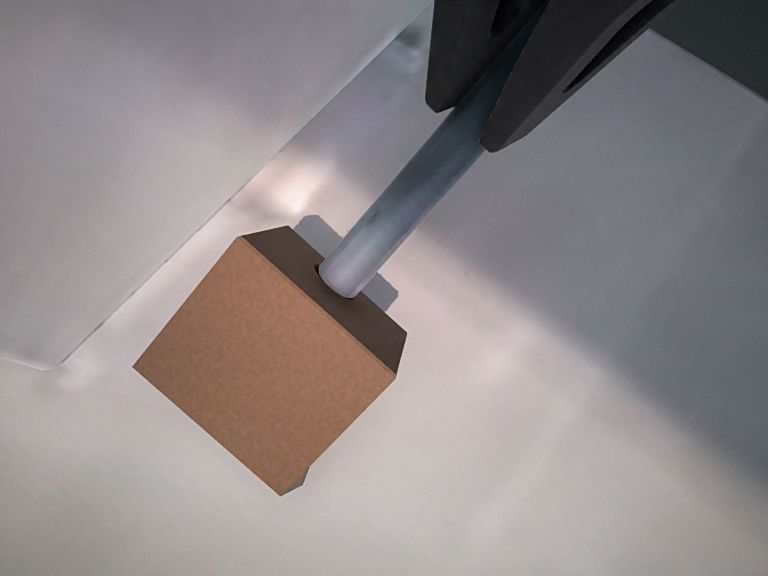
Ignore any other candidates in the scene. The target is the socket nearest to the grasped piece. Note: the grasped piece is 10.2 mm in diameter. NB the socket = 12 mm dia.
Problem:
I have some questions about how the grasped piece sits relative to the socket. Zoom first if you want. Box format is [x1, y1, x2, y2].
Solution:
[200, 130, 410, 340]
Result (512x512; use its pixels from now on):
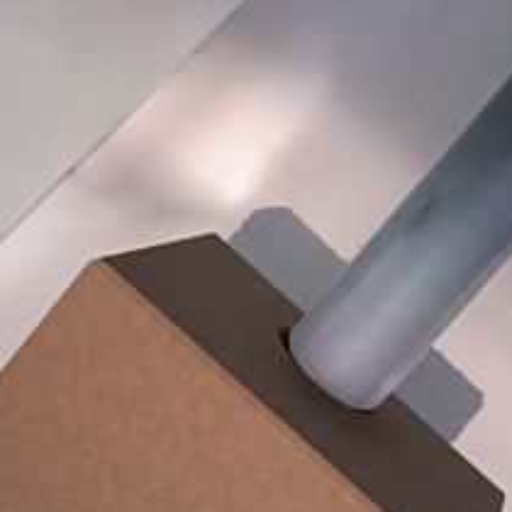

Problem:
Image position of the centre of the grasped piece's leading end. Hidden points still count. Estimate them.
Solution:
[329, 375]

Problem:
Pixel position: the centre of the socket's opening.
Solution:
[328, 369]

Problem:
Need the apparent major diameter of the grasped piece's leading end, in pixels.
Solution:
115 px

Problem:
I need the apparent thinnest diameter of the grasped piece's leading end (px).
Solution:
34 px

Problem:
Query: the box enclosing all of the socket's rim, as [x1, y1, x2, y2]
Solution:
[277, 325, 377, 414]

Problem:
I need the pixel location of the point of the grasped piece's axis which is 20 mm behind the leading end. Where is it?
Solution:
[476, 206]

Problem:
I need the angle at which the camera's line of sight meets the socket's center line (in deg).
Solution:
74°

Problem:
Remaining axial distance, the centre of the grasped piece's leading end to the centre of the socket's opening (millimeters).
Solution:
1 mm

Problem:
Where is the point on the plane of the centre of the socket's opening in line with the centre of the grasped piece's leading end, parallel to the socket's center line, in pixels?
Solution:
[320, 385]

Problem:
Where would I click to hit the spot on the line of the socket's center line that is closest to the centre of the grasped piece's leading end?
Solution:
[336, 360]

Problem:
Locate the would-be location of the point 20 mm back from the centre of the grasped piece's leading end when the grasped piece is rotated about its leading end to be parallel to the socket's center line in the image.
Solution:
[478, 207]

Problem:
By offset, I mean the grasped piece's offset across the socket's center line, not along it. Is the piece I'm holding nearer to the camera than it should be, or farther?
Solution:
It's nearer than it should be.

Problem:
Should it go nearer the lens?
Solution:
No
